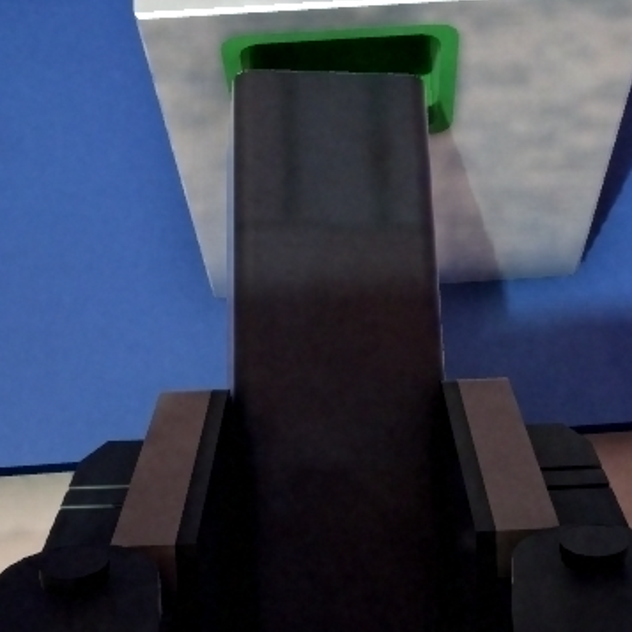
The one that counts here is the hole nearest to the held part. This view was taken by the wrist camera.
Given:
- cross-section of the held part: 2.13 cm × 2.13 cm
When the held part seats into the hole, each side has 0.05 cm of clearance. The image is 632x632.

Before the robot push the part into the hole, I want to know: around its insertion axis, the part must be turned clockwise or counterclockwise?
Counterclockwise
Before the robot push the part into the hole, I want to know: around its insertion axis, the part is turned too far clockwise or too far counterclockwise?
Too far clockwise
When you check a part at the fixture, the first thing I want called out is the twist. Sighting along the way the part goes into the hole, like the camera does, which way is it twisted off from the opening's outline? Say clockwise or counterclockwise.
clockwise
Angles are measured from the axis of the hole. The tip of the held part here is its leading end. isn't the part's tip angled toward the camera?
no
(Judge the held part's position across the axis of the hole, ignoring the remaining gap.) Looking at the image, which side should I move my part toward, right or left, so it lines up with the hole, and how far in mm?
Right, 3 mm
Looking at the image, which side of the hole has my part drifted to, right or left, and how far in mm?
Left, 3 mm
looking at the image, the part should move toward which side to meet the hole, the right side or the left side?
the right side
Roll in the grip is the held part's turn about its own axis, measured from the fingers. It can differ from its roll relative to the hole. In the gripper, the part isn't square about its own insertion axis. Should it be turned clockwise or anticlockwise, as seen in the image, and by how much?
anticlockwise, 7°
